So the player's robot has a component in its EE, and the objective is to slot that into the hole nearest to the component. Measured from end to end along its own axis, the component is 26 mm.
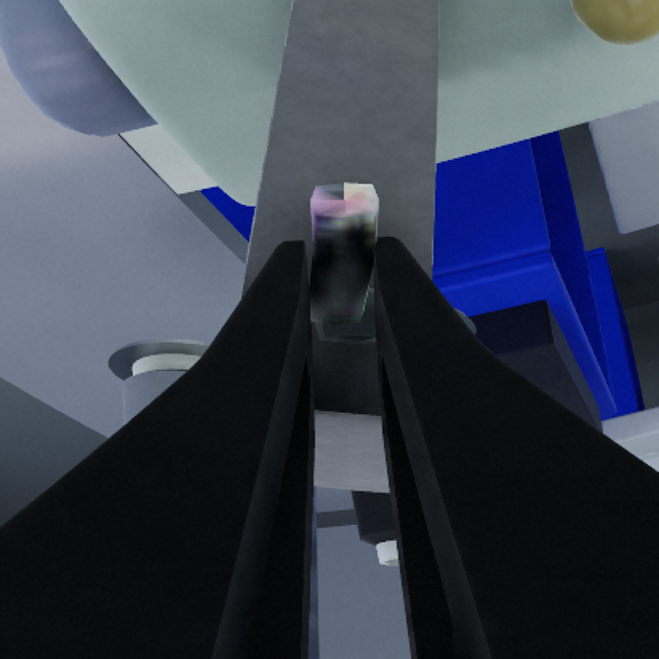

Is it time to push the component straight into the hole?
No. Swing the component's back end 3.3 deg closer to the camera, pivoting on its leading end. Move the component 3.3 mm right. Then guide it straight in.
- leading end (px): (335, 309)
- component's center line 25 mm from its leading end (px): (344, 204)
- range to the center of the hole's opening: 12.6 cm
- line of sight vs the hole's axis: 25.1 deg
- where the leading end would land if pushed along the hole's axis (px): (335, 312)
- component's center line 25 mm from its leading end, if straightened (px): (344, 215)
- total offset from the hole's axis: 3.3 mm
